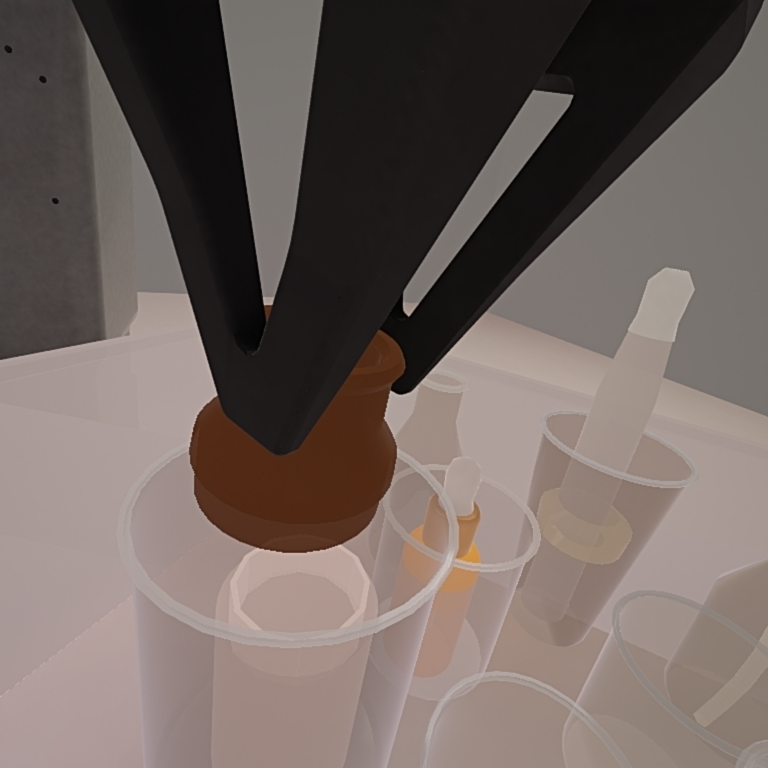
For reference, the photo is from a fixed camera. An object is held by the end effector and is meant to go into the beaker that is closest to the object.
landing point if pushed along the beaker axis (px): [289, 502]
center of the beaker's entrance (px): [302, 494]
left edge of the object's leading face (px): [197, 469]
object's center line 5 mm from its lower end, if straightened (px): [293, 461]
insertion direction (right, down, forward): [-0.16, 0.92, 0.36]

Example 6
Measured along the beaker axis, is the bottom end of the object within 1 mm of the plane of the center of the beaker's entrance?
no

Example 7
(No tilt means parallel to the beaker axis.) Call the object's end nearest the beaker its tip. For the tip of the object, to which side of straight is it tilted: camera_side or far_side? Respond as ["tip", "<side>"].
["tip", "far_side"]

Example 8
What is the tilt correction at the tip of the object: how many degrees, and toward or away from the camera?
4° toward the camera
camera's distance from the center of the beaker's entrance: 10.3 cm

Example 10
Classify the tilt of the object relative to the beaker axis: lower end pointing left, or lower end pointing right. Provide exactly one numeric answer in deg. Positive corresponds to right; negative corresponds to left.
-4

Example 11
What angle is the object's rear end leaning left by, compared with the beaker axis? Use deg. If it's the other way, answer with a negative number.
-4

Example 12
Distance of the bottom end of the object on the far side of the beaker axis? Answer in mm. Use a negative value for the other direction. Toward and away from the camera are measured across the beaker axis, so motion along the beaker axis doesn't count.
-3

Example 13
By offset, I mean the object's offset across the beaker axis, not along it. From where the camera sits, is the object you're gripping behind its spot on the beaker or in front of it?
In front
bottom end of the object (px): [291, 481]
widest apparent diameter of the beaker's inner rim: 322 px
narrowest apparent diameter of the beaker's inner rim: 206 px
